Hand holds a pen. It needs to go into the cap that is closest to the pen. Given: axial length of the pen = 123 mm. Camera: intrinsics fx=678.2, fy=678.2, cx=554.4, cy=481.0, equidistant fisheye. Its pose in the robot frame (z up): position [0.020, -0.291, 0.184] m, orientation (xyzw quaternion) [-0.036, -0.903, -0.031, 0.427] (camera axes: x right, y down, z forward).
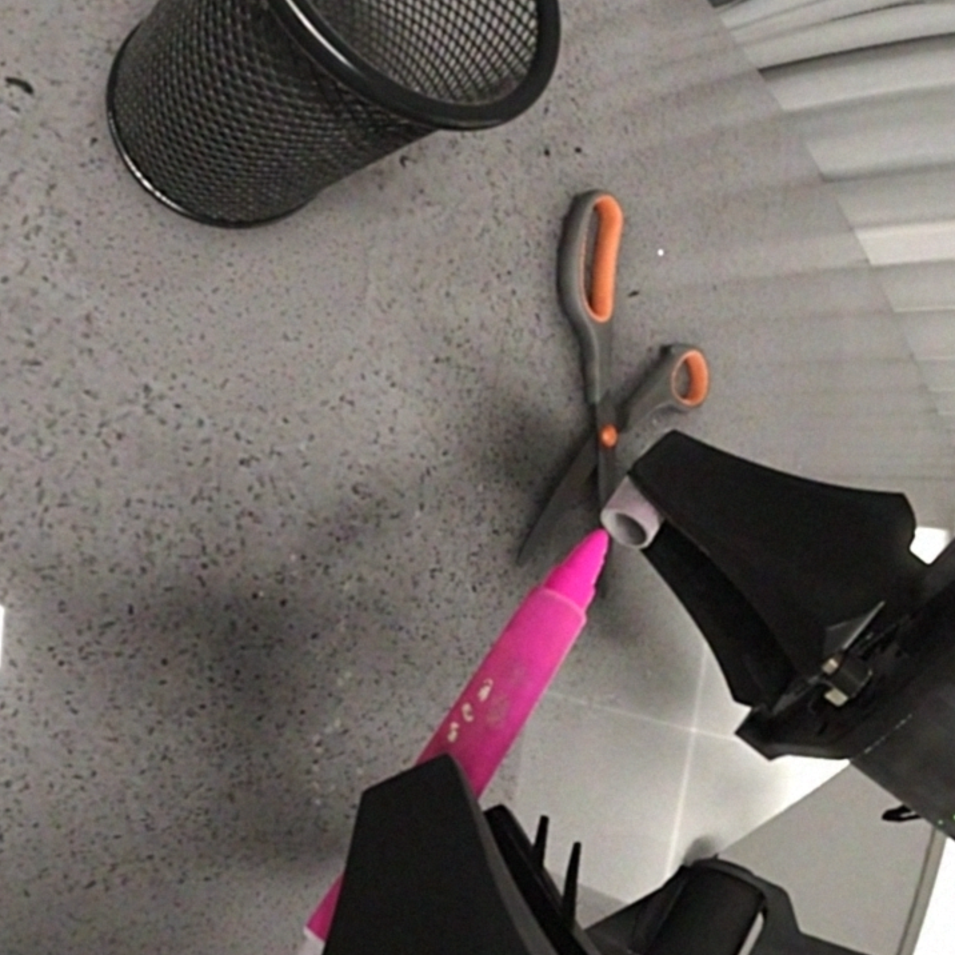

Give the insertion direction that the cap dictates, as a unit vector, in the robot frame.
[-0.80, -0.60, 0.04]
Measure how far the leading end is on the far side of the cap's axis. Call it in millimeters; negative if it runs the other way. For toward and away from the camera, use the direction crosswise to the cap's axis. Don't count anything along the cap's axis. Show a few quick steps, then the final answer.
Leading end at x=603, y=531, cap at x=626, y=529
Gap along the axis ≈ 6.7 mm
Pushed straight in, it lands at x=615, y=512
Its miss has a component of 8.0 px to the near side
Scale that way ≈ 2.07 px/mm
Offset = 8.0 / 2.07 = 3.9 mm
Answer: -3.9
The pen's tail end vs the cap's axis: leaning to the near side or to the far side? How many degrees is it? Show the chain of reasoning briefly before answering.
Leading end at x=603, y=531
50 mm back along its center line: x=503, y=693
If it were straight, that would be at x=495, y=689
The difference has a component of 1.8 px to the near side
At about 1.18 px/mm, that's 1.8 / 1.18 = 1.5 mm
Its tail end leans asin(1.5 / 50) = 2° that way, so its leading end points to the far side
Answer: Near side, 2 degrees
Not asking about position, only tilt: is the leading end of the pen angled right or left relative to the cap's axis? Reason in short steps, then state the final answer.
Leading end at x=603, y=531
50 mm back along its center line: x=503, y=693
If it were straight, that would be at x=495, y=689
The difference has a component of 9.2 px right
At about 4.52 px/mm, that's 9.2 / 4.52 = 2.0 mm
Its tail end leans asin(2.0 / 50) = 2° that way, so its leading end points left
Answer: Left
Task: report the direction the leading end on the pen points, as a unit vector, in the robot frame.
[-0.79, -0.61, -0.01]
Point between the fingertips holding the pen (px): x=446, y=795
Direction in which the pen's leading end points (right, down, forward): [0.47, -0.68, 0.57]
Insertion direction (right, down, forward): [0.51, -0.67, 0.54]
